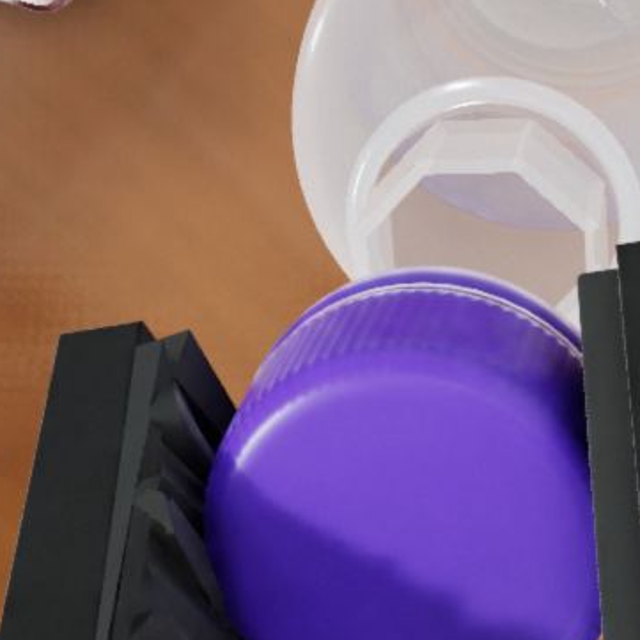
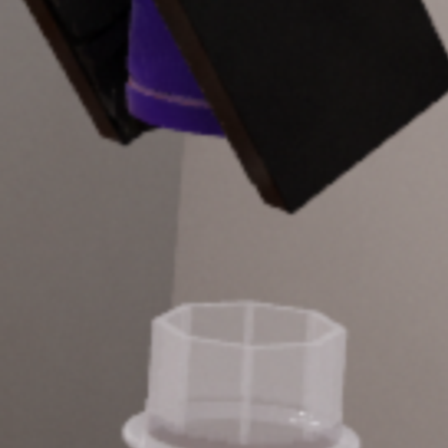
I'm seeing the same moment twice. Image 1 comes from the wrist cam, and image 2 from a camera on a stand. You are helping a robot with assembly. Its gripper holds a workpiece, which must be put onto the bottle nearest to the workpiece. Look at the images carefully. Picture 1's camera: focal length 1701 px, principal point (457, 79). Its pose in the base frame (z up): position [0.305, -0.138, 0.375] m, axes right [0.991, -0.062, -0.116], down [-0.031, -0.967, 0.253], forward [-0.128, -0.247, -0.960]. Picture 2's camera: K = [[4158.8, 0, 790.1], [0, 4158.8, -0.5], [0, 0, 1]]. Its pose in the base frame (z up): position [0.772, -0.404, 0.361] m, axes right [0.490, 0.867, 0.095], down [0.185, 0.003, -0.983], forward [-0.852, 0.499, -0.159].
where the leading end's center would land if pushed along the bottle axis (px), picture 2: (228, 323)
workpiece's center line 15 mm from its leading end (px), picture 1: (411, 543)
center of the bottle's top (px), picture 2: (249, 323)
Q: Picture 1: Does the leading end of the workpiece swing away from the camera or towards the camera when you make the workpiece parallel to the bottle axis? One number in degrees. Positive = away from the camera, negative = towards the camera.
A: 1
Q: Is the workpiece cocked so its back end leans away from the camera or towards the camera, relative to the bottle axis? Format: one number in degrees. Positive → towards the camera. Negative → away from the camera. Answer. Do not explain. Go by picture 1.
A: -1
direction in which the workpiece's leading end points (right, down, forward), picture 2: [-0.08, 0.98, 0.17]
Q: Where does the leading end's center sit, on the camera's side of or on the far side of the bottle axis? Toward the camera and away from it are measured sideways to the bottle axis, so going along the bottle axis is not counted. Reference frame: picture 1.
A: far side
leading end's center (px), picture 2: (243, 114)
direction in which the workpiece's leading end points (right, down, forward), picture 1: [0.12, -0.27, 0.96]
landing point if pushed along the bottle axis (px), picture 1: (475, 306)
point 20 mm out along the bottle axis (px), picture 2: (261, 173)
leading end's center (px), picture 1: (438, 442)
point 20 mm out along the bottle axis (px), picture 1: (451, 367)
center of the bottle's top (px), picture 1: (476, 278)
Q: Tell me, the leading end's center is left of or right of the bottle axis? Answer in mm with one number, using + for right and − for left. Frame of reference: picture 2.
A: -2.8
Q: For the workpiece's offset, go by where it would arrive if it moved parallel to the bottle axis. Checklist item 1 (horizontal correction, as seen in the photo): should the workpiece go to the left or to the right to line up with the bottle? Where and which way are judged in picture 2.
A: Right
